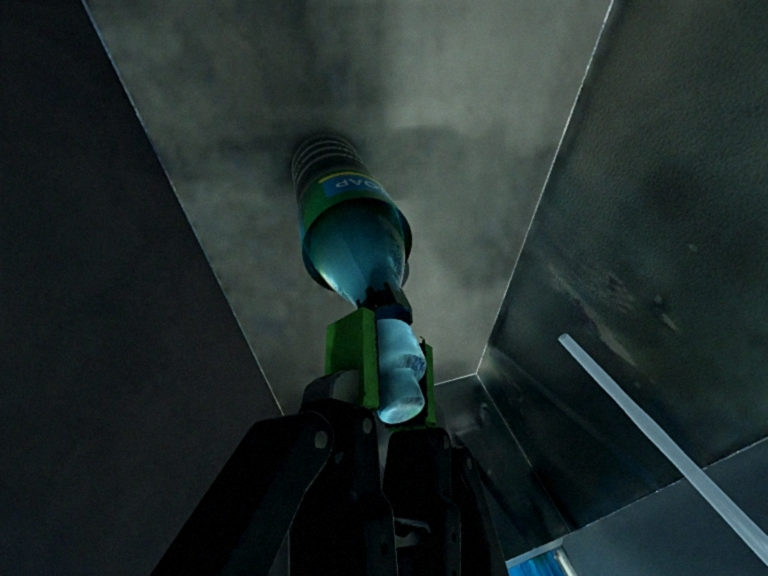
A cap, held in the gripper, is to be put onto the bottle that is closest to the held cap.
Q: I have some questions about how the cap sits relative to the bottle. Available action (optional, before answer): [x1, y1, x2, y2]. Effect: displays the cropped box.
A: [280, 300, 460, 480]
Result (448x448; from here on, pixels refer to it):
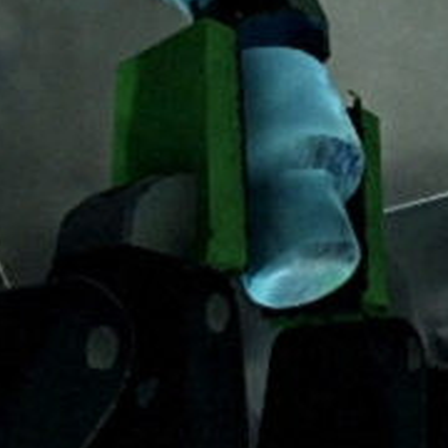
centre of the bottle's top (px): (270, 56)
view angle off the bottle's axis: 50°
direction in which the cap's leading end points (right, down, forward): [-0.29, -0.62, 0.73]
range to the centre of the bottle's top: 15.7 cm
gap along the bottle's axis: 15 mm
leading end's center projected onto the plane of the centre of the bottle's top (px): (226, 51)
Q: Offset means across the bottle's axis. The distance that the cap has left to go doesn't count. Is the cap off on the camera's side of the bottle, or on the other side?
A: the camera's side
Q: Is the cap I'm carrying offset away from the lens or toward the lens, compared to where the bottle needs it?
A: It's offset toward the lens.
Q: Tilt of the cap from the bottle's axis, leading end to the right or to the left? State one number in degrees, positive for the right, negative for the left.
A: -1
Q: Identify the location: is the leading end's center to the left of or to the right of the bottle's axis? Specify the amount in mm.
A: left, 8 mm
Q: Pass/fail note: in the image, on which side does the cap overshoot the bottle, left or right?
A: Left
